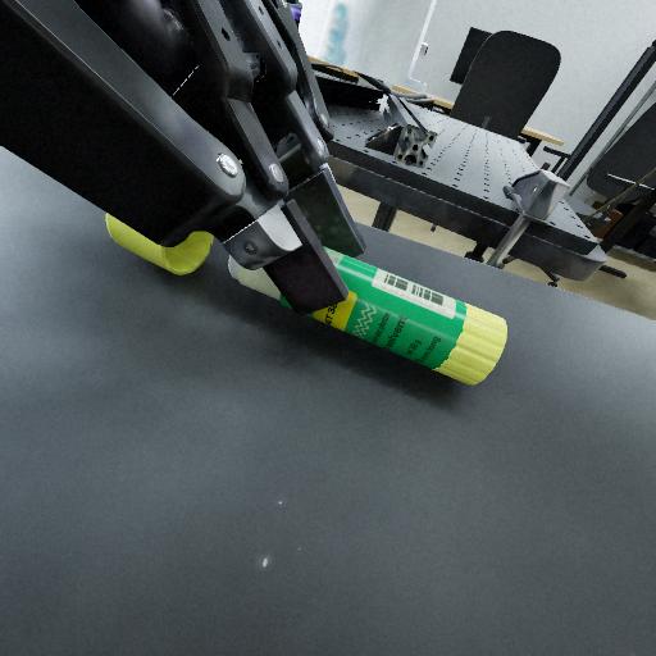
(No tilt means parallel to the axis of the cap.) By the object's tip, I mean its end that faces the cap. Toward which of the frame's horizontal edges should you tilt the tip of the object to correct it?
Toward the top edge
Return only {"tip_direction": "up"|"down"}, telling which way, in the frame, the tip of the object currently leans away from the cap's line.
{"tip_direction": "down"}
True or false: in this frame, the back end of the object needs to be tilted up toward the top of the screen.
False
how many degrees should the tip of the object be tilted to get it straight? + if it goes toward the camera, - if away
-3°
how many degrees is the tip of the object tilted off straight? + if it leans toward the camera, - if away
+3°
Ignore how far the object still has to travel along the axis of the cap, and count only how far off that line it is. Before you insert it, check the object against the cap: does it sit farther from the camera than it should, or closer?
Farther
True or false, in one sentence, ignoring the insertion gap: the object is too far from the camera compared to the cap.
True, it is too far from the camera.
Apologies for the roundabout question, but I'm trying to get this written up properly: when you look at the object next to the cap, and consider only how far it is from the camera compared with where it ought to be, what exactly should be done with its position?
Move it closer to the camera
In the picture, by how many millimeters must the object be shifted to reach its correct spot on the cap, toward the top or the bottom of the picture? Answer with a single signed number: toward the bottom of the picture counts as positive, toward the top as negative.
+6.5 mm
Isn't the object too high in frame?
Yes
